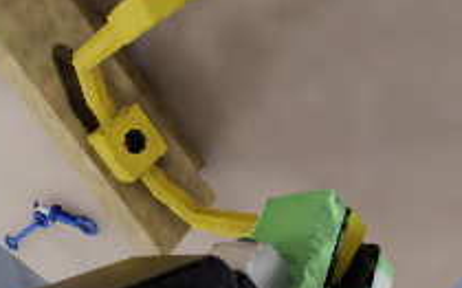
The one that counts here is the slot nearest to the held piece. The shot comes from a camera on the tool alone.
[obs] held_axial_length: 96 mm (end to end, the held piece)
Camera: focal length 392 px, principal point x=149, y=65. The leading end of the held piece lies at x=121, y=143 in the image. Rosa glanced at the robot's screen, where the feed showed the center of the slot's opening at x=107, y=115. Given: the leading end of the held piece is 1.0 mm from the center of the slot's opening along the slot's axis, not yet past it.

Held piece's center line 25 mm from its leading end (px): x=144, y=140
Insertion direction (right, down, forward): [-0.43, 0.27, 0.86]
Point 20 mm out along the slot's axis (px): x=123, y=108
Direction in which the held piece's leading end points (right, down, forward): [-0.45, 0.24, 0.86]
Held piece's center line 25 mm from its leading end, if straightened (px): x=143, y=138
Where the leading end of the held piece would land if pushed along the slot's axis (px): x=120, y=144
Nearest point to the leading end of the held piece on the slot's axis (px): x=108, y=115
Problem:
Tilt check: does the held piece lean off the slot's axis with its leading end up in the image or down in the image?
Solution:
Up
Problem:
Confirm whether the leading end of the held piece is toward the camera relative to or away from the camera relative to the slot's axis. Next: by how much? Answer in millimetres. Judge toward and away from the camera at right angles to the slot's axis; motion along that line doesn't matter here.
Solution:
Away, 1 mm
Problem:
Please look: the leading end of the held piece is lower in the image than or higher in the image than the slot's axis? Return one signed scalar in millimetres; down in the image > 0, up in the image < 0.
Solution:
+15
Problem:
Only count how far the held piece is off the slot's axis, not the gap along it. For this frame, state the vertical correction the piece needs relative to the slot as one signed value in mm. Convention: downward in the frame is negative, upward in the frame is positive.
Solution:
+15 mm
